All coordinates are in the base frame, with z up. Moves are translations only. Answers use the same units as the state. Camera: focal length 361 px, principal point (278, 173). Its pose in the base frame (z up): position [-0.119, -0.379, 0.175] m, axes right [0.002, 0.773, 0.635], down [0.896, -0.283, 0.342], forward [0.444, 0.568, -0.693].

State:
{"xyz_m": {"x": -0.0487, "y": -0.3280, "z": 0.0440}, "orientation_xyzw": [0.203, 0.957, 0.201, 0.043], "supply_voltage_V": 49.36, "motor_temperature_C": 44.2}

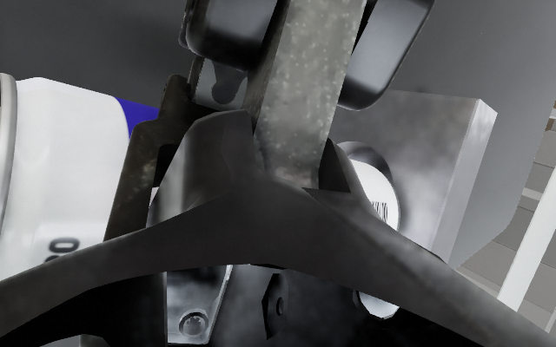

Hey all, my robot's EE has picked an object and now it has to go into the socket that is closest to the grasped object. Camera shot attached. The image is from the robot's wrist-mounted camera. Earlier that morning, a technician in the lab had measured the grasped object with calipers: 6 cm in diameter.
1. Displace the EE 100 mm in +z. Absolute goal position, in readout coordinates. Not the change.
{"x": -0.0487, "y": -0.3280, "z": 0.1440}

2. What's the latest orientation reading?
[0.203, 0.957, 0.201, 0.043]
